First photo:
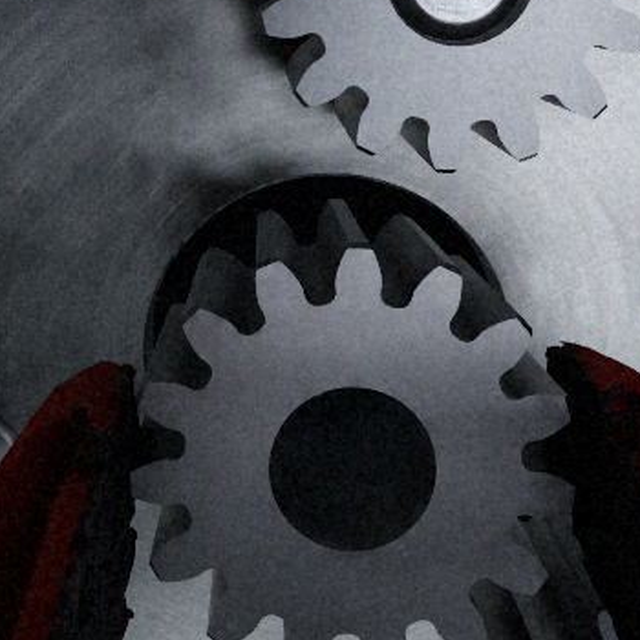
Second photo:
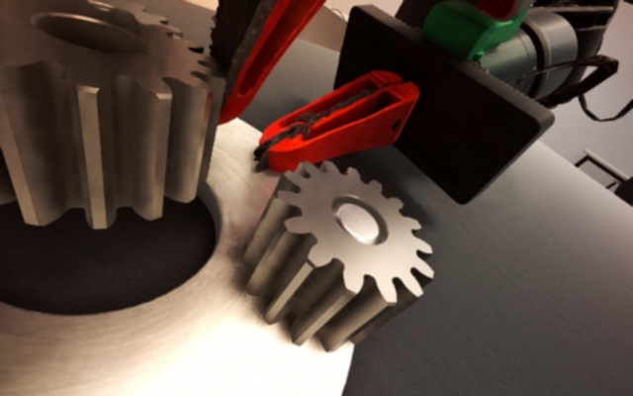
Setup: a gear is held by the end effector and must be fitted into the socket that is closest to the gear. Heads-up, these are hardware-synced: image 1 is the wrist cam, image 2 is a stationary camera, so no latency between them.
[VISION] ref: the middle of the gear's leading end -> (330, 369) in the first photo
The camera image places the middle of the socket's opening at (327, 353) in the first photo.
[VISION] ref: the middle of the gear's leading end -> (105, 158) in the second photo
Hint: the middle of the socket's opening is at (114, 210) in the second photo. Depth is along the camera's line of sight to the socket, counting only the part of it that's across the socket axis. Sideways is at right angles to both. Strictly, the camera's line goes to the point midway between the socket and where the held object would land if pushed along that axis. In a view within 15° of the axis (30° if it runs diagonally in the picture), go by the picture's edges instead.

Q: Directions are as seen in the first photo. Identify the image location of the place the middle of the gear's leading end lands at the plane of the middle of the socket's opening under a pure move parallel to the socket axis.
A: (321, 326)
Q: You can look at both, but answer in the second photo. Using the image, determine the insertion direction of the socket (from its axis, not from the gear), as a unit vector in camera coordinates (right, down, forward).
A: [-0.43, 0.68, 0.59]
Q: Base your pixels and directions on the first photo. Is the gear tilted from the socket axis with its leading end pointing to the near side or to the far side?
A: far side
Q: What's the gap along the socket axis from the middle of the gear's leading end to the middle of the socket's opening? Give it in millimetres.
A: 13 mm
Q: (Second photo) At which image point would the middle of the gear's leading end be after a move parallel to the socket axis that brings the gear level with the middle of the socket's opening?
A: (106, 199)
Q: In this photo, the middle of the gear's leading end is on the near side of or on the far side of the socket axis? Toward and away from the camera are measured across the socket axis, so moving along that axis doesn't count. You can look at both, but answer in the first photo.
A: near side
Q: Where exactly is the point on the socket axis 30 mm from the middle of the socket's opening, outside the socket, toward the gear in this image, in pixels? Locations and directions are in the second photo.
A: (114, 102)
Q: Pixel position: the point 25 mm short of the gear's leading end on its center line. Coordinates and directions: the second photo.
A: (96, 37)
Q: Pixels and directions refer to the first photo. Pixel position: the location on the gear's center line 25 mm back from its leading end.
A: (351, 466)
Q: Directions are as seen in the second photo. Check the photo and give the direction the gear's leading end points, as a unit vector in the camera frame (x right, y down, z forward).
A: [-0.37, 0.74, 0.56]
